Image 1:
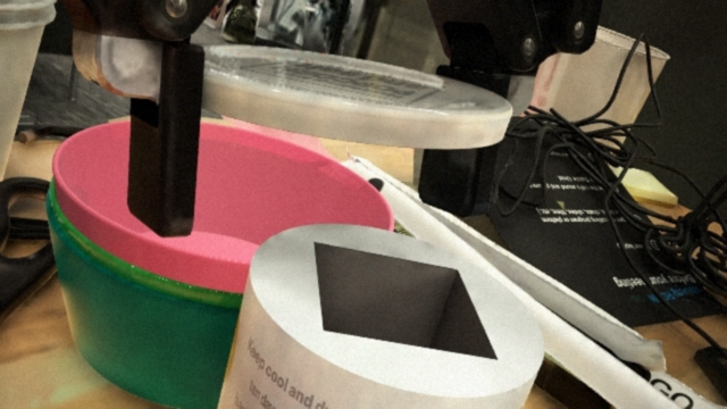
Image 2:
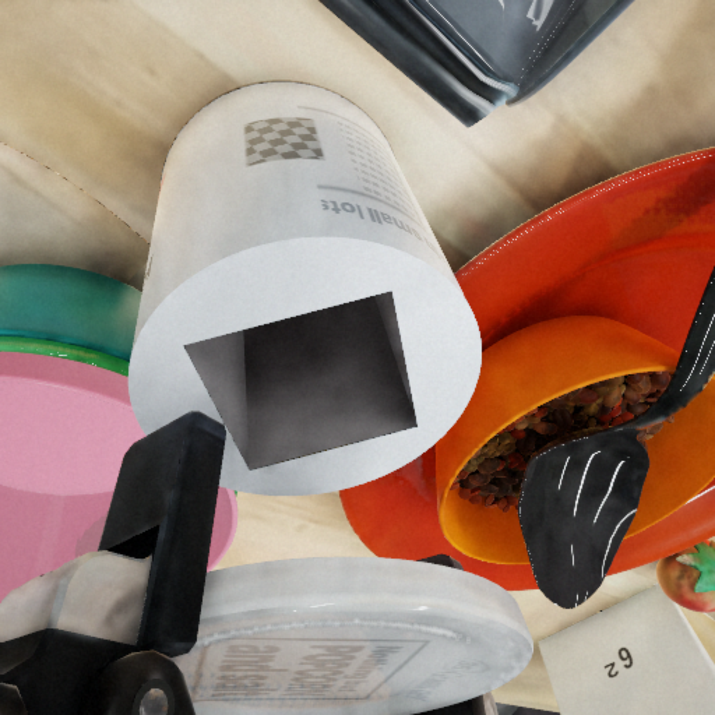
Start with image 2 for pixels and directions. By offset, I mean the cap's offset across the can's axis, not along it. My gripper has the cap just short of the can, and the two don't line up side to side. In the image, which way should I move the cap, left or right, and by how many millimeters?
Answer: Right, 6 mm
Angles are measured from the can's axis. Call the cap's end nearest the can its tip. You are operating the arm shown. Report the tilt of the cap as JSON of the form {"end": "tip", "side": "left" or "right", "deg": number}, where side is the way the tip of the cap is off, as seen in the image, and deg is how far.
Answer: {"end": "tip", "side": "right", "deg": 6}
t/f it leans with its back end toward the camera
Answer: false
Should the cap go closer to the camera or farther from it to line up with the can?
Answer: Closer
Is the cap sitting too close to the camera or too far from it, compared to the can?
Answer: Too far
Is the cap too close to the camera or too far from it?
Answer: Too far
